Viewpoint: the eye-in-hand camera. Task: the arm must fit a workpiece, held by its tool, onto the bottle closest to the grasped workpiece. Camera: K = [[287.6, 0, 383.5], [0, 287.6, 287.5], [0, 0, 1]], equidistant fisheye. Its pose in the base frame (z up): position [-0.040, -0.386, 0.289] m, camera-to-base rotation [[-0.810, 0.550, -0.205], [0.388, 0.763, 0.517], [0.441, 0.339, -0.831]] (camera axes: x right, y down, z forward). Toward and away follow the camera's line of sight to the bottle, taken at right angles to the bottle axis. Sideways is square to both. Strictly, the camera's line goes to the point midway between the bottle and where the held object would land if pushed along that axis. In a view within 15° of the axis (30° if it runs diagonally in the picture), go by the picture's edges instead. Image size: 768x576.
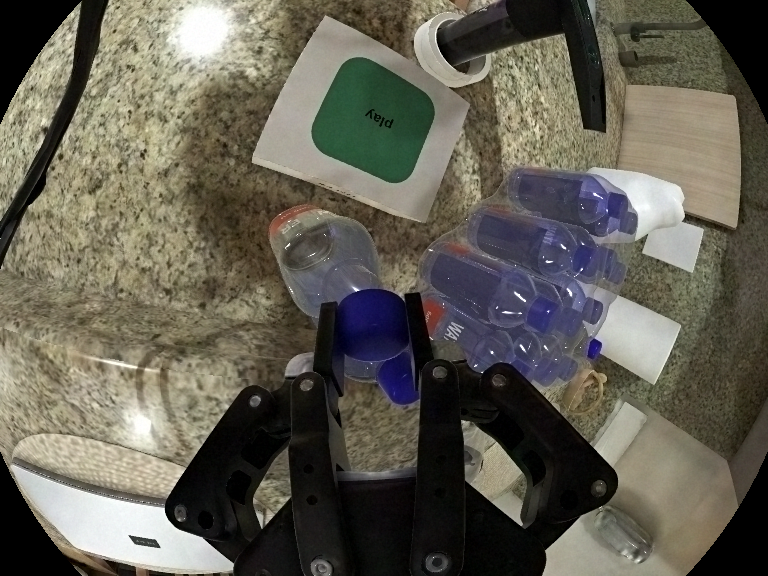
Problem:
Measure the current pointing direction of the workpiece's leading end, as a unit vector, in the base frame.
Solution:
[-0.49, -0.27, -0.83]
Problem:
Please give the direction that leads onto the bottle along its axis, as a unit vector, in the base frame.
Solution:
[0.00, 0.00, -1.00]
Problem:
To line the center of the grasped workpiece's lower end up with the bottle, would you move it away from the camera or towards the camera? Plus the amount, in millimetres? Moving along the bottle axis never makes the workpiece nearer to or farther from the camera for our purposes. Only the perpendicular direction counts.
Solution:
2.0 mm towards
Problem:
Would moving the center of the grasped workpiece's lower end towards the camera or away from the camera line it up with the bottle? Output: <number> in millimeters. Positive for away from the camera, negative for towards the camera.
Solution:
-2.0
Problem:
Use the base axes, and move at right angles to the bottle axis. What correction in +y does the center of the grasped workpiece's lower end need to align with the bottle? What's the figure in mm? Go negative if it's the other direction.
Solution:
-2.2
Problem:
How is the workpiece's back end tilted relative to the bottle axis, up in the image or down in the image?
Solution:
down
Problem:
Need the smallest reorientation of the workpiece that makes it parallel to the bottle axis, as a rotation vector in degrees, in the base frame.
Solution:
[16, -30, 0]
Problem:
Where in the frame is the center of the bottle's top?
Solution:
(360, 297)
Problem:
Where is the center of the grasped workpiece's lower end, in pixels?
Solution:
(371, 310)
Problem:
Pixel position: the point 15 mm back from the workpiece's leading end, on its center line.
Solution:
(373, 339)
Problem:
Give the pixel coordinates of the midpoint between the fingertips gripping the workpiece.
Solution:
(372, 311)
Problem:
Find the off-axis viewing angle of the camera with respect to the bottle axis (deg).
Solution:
32
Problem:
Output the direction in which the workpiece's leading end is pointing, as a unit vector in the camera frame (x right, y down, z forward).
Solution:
[-0.08, -0.75, 0.65]
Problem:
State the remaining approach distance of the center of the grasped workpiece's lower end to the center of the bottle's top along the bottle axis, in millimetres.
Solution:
11.4 mm
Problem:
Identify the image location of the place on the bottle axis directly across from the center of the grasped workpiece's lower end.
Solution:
(370, 306)
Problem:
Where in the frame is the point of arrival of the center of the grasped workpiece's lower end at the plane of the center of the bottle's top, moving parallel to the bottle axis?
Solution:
(362, 301)
